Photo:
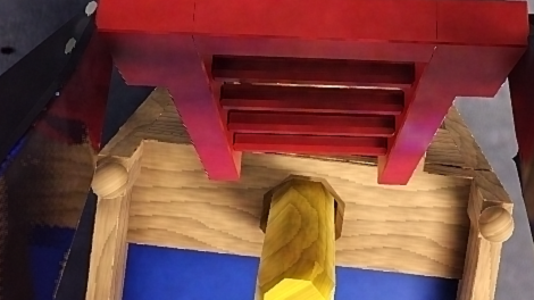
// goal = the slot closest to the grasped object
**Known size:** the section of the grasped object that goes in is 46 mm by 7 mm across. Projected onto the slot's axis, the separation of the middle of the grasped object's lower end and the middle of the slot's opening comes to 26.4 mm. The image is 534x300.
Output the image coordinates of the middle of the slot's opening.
(312, 140)
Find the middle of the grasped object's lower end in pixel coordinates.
(309, 172)
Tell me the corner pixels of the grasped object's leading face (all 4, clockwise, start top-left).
(217, 159), (400, 164), (400, 184), (216, 179)
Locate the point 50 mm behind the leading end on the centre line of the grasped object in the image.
(312, 116)
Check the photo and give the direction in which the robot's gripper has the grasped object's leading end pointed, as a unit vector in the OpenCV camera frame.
[-0.08, 0.42, 0.91]
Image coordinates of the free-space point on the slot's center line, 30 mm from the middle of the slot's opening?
(310, 176)
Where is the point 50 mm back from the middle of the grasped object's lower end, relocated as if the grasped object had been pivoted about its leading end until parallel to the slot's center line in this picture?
(303, 258)
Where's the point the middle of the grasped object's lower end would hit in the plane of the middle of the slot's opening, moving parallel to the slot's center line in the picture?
(311, 141)
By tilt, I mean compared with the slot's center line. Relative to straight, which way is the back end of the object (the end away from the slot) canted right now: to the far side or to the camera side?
Camera side
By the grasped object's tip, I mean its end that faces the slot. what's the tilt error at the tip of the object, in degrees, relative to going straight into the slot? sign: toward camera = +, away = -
-29.8°
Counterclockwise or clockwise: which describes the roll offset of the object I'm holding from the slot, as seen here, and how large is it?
Counterclockwise, 5.1°.
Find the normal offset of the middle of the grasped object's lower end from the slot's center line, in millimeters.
0 mm
